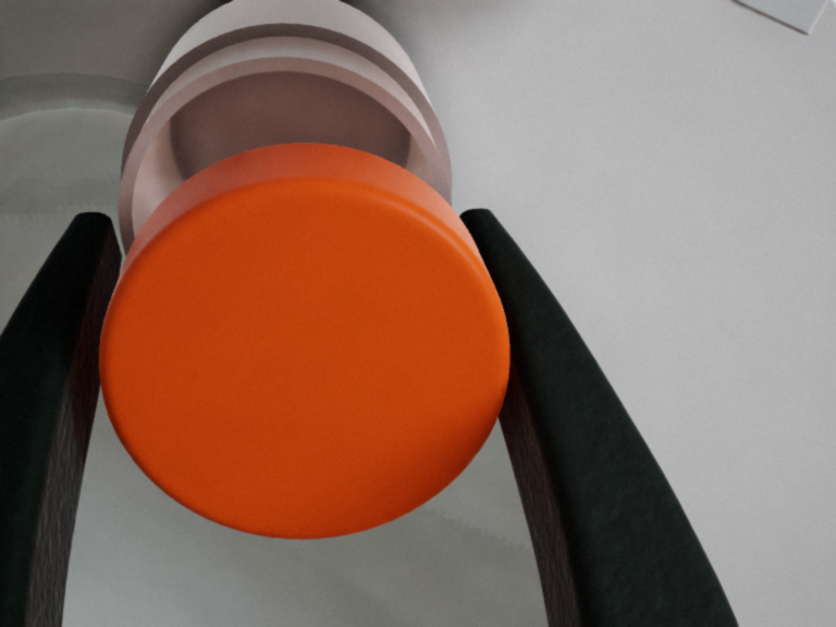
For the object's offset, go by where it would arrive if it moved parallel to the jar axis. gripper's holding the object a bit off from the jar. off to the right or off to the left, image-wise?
to the right
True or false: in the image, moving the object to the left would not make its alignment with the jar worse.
True
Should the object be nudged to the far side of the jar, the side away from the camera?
No
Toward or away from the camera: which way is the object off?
Away from the camera
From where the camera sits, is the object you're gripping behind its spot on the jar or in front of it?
Behind
